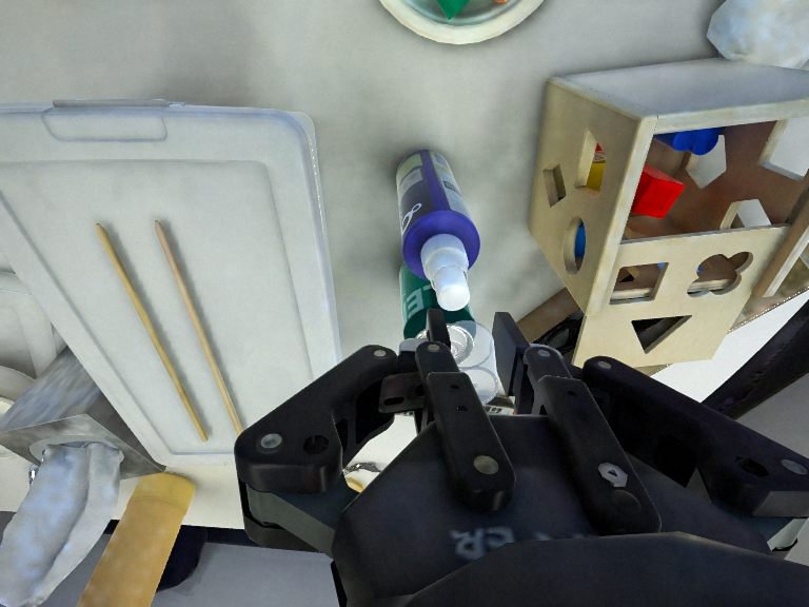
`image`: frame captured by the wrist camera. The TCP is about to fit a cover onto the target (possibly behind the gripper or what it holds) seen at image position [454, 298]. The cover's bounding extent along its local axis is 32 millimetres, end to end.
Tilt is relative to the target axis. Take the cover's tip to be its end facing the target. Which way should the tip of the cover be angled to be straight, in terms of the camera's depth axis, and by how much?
Toward the camera, 15°
